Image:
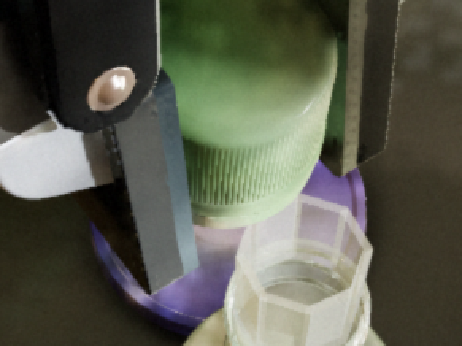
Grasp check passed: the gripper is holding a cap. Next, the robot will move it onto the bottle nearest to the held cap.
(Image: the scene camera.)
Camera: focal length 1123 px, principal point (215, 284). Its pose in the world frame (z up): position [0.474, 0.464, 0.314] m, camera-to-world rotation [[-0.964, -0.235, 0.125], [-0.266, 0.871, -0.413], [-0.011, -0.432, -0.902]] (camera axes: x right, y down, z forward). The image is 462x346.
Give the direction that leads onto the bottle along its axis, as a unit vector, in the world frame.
[0.00, 0.00, -1.00]
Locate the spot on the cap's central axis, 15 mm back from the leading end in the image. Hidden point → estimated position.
(224, 80)
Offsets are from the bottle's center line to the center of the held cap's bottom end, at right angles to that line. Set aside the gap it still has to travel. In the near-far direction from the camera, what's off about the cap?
It's too far from the camera.
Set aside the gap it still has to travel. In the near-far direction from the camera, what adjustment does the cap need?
Move it nearer the camera.
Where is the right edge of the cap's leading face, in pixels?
(316, 149)
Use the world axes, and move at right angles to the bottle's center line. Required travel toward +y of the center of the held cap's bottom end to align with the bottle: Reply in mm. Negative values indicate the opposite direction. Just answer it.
-1.3
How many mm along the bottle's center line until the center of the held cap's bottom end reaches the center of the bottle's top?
27.3 mm
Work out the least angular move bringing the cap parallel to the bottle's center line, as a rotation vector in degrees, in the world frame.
[3, 3, 0]
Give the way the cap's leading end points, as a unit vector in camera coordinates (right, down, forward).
[-0.02, 0.37, 0.93]
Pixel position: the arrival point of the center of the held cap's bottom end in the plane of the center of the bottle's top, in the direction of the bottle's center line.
(222, 240)
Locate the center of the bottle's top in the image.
(304, 252)
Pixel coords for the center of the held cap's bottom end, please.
(220, 142)
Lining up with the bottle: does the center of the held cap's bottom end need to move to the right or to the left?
right
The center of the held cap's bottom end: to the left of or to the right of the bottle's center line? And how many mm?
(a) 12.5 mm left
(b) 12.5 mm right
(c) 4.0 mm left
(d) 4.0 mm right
a
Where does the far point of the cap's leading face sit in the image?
(227, 60)
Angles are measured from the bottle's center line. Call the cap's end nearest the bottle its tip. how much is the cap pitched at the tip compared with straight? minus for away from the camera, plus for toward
-4°
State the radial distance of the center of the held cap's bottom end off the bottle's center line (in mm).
12.6
